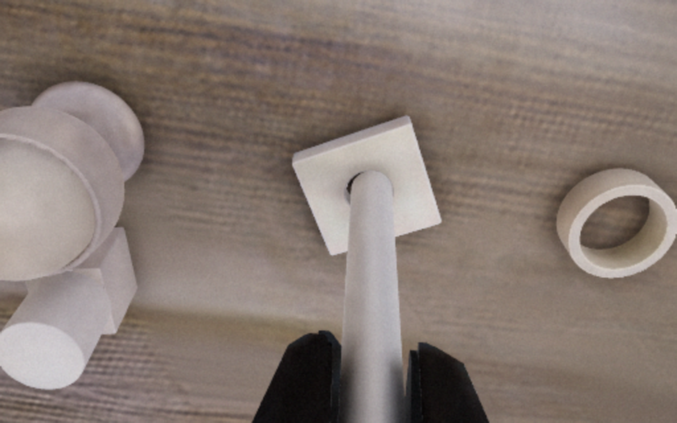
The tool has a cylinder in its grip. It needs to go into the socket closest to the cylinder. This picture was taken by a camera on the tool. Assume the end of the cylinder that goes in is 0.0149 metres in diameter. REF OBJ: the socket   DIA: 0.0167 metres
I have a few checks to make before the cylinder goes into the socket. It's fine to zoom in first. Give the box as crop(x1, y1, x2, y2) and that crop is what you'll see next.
crop(300, 140, 440, 280)
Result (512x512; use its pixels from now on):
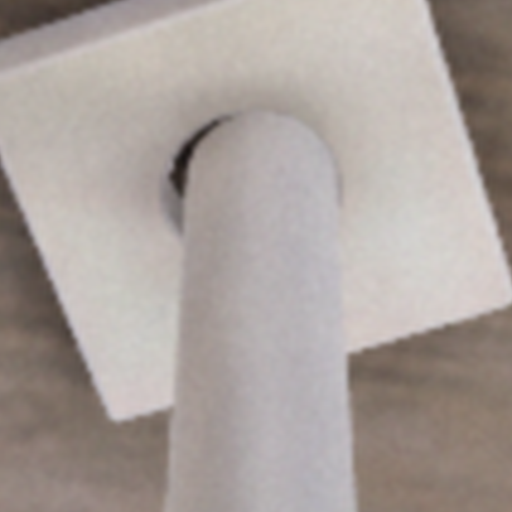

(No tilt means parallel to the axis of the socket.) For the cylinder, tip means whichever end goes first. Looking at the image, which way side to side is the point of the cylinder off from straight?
Right

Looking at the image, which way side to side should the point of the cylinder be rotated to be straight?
Left

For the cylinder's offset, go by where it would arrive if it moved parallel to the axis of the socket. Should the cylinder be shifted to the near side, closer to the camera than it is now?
No

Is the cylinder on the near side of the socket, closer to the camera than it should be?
Yes

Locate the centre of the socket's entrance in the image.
(251, 192)

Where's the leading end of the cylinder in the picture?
(260, 178)

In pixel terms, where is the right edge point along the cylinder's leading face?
(335, 170)

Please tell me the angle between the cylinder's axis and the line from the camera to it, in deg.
27.1

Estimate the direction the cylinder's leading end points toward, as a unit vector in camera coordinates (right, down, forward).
[0.03, -0.49, 0.87]

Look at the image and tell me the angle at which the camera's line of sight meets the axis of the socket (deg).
27.0

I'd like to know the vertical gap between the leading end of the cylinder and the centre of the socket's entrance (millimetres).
3.4

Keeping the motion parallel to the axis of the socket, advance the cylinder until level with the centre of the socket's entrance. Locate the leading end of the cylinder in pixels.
(259, 163)

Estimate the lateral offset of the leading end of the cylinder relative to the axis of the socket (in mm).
3.4
